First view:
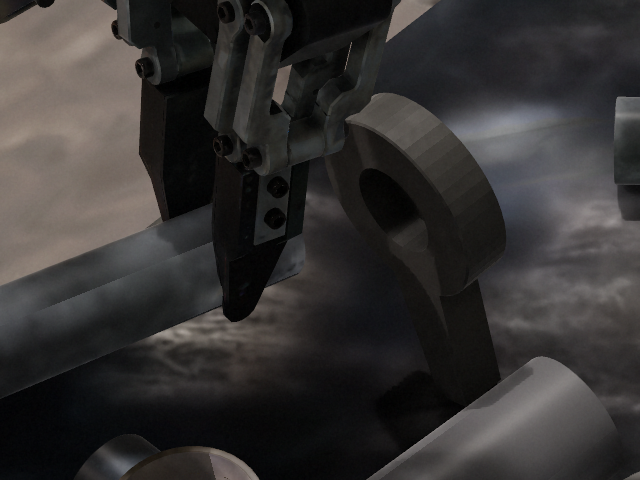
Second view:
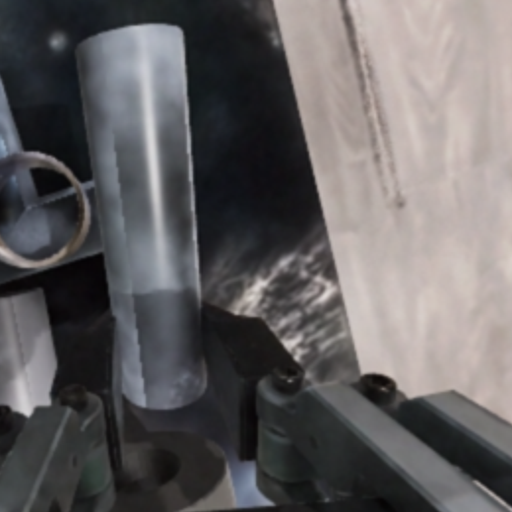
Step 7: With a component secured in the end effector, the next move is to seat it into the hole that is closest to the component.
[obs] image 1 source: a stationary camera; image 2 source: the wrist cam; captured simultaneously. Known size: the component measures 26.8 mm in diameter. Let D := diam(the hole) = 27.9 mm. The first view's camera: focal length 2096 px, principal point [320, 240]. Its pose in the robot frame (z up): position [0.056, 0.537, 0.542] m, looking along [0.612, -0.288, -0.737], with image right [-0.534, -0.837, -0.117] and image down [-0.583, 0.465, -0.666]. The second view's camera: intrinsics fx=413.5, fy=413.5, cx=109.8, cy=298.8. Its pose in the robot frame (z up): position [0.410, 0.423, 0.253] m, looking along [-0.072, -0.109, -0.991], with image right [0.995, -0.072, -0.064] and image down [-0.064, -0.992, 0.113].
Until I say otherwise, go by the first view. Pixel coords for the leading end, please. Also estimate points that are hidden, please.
[278, 229]
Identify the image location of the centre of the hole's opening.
[393, 210]
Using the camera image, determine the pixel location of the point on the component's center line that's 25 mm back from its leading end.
[201, 260]
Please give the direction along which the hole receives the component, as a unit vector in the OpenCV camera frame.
[0.74, -0.55, 0.38]
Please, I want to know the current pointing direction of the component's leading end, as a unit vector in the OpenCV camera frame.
[0.82, -0.34, 0.47]
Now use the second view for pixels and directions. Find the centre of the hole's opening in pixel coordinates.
[141, 469]
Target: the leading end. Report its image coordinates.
[164, 385]
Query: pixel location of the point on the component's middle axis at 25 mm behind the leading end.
[156, 314]
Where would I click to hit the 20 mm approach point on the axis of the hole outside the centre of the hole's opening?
[128, 415]
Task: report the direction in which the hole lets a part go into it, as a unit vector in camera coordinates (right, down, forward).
[0.23, 0.97, 0.10]
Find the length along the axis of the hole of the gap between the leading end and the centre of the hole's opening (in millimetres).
29.4
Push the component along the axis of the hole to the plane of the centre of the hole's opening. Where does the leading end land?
[183, 470]
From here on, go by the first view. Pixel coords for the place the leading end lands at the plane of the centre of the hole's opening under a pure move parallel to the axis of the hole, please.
[356, 171]
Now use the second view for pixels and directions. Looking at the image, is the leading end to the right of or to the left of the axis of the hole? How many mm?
13.9 mm right
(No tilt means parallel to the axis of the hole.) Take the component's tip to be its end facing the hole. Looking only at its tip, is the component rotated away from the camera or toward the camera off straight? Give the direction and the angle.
Away from the camera, 13°
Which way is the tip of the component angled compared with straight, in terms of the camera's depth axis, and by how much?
Away from the camera, 13°
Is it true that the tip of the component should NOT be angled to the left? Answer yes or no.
yes
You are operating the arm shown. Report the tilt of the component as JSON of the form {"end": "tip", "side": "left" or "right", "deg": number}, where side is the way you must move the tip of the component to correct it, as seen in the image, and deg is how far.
{"end": "tip", "side": "right", "deg": 6}
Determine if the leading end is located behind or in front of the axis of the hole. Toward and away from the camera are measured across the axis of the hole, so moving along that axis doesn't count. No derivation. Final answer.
In front
